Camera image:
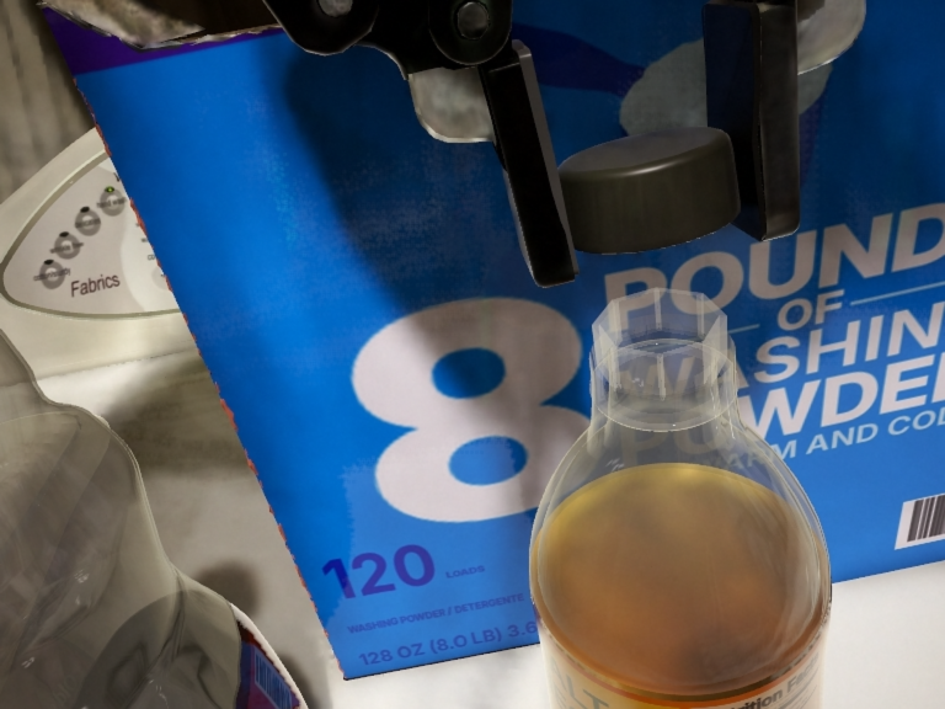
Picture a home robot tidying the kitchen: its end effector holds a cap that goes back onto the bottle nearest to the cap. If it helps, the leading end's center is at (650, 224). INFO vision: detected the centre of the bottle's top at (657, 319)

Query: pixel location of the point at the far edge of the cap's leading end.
(650, 201)
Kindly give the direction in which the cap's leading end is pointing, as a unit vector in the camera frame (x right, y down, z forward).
[0.24, 0.89, 0.39]
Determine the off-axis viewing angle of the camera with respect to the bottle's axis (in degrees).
57.2°
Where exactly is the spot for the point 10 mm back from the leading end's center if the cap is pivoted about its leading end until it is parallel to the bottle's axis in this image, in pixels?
(647, 169)
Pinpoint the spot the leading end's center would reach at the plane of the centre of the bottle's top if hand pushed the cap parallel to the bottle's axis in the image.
(656, 319)
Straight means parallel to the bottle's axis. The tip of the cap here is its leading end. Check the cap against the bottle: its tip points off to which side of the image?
Right
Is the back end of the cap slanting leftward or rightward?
It slants leftward.
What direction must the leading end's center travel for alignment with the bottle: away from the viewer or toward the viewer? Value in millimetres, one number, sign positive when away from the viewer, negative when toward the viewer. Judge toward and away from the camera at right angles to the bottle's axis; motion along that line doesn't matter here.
0
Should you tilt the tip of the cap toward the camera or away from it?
away
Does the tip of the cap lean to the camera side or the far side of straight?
It leans to the camera side, by 9.7°.
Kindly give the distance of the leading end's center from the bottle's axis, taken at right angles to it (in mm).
0 mm
